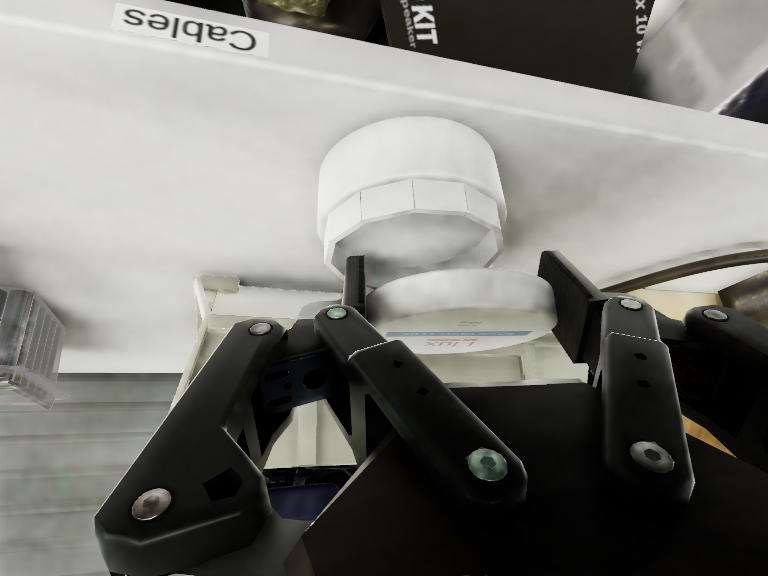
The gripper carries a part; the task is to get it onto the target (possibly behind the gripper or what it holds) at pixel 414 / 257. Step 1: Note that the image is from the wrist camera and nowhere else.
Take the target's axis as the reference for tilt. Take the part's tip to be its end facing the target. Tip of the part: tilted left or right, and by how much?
Right by 2°
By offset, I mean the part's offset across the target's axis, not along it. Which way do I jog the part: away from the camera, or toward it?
toward
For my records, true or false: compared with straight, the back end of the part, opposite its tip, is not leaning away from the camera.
False
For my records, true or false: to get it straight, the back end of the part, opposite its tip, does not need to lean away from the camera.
True
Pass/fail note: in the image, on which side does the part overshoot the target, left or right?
Right
